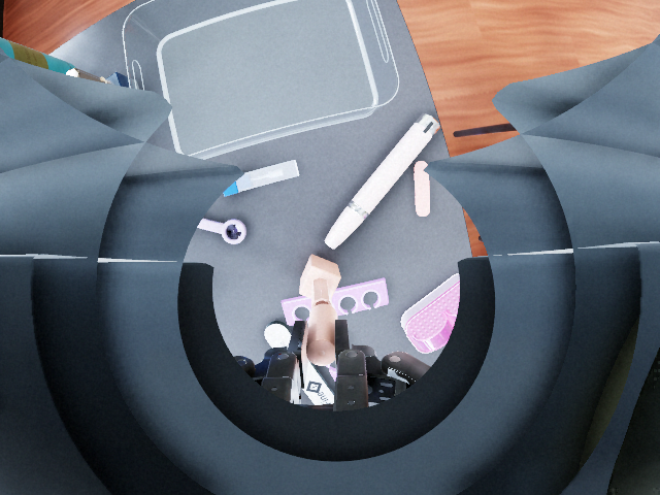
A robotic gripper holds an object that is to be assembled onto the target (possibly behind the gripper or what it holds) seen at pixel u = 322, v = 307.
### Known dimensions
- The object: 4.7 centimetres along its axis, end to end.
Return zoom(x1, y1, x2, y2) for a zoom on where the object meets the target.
zoom(270, 270, 380, 380)
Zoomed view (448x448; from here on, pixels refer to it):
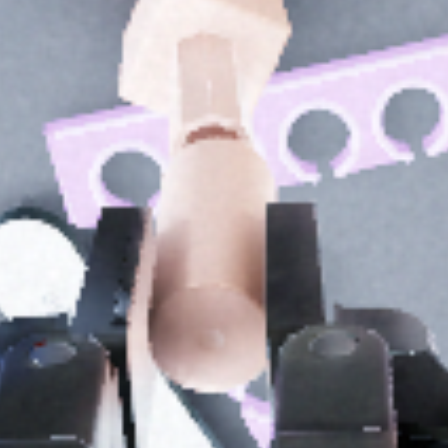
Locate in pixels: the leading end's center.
(218, 190)
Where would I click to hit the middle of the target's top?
(212, 153)
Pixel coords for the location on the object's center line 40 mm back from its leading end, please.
(211, 314)
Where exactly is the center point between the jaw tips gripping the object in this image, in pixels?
(214, 268)
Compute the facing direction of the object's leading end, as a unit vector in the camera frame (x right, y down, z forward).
[0.01, -0.22, 0.97]
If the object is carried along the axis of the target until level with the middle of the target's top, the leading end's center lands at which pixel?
(217, 178)
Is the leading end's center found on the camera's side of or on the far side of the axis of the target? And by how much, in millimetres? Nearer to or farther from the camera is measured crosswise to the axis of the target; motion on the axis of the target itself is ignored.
far side, 4 mm
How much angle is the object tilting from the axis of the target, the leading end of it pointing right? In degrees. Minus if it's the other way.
+4
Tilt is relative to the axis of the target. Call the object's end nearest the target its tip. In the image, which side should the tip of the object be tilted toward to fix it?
Left
